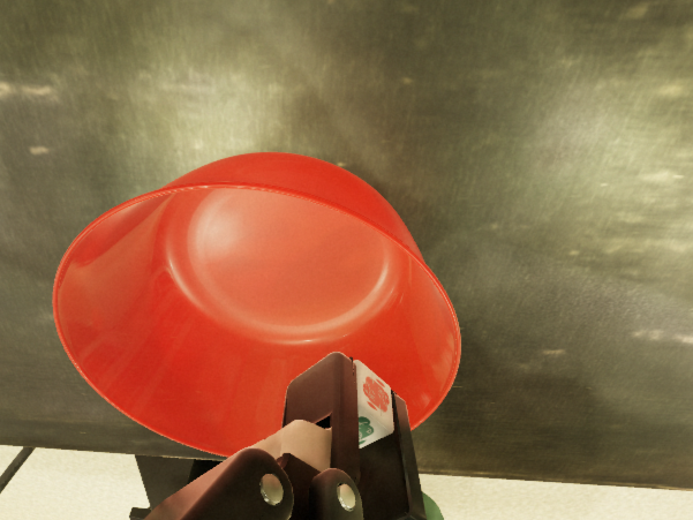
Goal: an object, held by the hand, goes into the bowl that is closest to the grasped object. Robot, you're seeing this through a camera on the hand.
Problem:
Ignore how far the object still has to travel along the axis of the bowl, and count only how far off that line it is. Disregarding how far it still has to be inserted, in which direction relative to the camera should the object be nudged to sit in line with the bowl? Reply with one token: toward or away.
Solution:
toward
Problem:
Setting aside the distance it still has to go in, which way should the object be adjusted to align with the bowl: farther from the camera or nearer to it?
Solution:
Nearer
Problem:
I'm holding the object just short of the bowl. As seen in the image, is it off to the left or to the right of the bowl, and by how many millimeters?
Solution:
To the right, 30.1 mm
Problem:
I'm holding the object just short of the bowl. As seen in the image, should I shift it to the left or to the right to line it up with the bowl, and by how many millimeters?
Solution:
To the left, 30.1 mm
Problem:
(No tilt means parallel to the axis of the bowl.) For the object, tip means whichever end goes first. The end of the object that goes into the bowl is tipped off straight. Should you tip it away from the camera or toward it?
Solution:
toward
